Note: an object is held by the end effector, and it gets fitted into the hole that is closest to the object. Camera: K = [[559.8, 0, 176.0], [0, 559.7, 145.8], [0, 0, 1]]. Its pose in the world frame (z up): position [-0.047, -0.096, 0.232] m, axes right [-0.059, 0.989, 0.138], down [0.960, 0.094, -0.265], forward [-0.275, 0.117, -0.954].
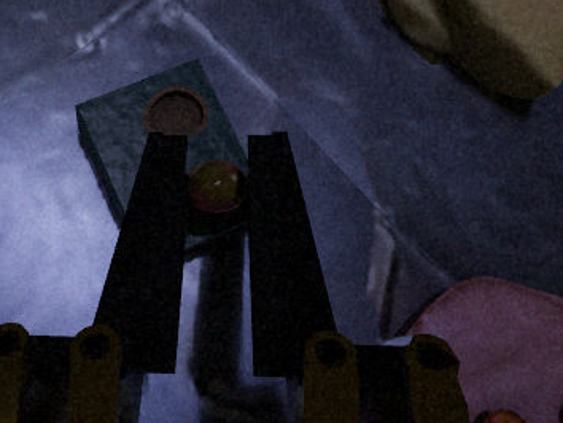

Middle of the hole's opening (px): (212, 191)
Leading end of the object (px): (215, 189)
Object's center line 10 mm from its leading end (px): (223, 180)
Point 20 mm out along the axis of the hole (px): (224, 180)
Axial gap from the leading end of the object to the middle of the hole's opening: 0.0256 m
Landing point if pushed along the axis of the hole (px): (201, 203)
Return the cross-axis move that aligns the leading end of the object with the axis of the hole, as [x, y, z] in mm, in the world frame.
[-4.7, 4.1, 0.0]
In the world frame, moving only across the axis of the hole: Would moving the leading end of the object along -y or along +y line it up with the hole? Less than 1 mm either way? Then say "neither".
+y
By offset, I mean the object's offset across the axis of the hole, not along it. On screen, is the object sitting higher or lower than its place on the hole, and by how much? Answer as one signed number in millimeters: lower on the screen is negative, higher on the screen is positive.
-4.4 mm
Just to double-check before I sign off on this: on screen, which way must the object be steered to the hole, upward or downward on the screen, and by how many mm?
Upward, 4.4 mm
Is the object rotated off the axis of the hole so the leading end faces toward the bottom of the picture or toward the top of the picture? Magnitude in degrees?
6° down
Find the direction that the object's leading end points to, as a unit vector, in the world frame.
[0.11, -0.03, -0.99]
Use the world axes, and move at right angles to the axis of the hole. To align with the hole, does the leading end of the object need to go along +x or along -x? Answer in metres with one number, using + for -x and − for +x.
0.0047
